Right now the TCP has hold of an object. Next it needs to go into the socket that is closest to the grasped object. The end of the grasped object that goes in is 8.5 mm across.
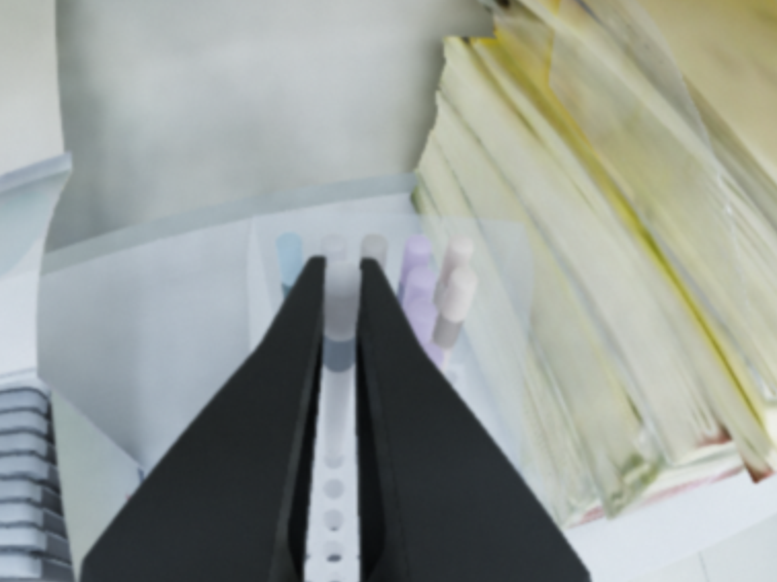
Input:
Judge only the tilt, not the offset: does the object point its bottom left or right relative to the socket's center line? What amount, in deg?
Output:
Left, 1°
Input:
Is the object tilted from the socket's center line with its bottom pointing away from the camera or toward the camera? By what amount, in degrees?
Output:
Away, 6°
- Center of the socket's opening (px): [333, 458]
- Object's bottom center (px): [333, 450]
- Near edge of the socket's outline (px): [334, 469]
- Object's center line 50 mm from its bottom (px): [335, 414]
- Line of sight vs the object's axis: 14°
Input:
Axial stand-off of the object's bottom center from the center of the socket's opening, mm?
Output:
Unclear at this size: roughly 0 to 13 mm. A closer look would settle it.
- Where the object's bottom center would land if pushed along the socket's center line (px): [333, 452]
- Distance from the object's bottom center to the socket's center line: 2.9 mm
